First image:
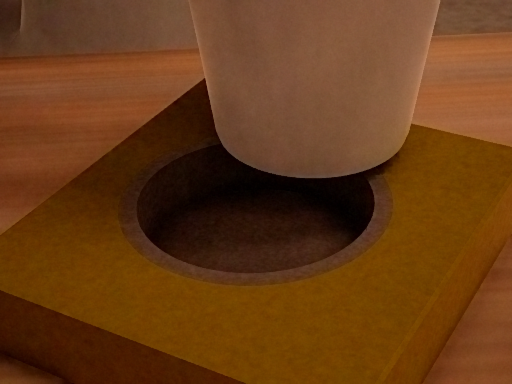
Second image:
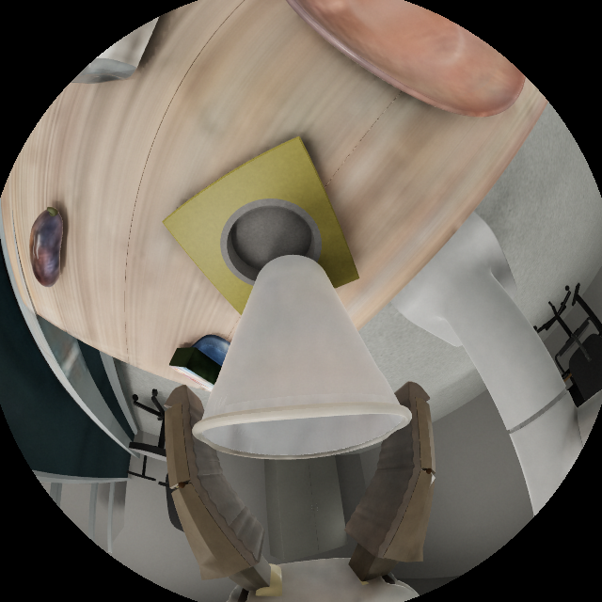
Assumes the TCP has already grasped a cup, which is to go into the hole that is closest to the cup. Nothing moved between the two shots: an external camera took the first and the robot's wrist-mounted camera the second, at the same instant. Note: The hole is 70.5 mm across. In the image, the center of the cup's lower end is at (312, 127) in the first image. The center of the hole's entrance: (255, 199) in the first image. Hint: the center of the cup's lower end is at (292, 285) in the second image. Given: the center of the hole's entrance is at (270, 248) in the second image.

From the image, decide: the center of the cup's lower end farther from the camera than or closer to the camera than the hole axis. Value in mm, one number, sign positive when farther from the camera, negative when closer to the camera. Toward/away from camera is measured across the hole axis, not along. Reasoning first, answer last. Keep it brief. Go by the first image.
The first image: leading end at (312, 127), hole at (255, 199)
The second image: leading end at (292, 285), hole at (270, 248)
Let g be the gap along the axis, d the offset away from the first image's camera, and s the offset to the right in the first image
s ≈ 17.8 mm
In the first image it looks 22.3 mm out along the axis: 0.83 g + 0.55 d - 0.02 s = 22.3
In the second image it looks 20.0 mm across the axis (right is positive): 0.88 d - 0.48 s = 20.0
Solving: g = 5.8 mm, d = 32.4 mm
Answer: +32.4
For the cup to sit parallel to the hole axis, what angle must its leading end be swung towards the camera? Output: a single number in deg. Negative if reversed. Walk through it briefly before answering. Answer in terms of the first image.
If it were straight, the cup would be seen about 60° from end-on
It's seen about 60° from end-on
Its back end leans 60 - 60 = 0°
Answer: 0
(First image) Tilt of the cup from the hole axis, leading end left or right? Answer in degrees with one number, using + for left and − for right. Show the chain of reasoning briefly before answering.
Leading end at (312, 127)
30 mm back along its center line: (313, 41)
If it were straight, that would be at (311, 41)
The difference has a component of 1.4 px right
At about 3.31 px/mm, that's 1.4 / 3.31 = 0.4 mm
Its back end leans asin(0.4 / 30) = 1° that way, so its leading end points left
Answer: +1
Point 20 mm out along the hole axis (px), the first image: (253, 141)
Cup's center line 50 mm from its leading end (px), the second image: (295, 329)
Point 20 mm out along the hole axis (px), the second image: (269, 261)
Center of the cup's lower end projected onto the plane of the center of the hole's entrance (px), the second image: (291, 281)
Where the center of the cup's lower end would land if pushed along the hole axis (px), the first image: (312, 142)
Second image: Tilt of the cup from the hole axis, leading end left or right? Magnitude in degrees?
Right, 1°
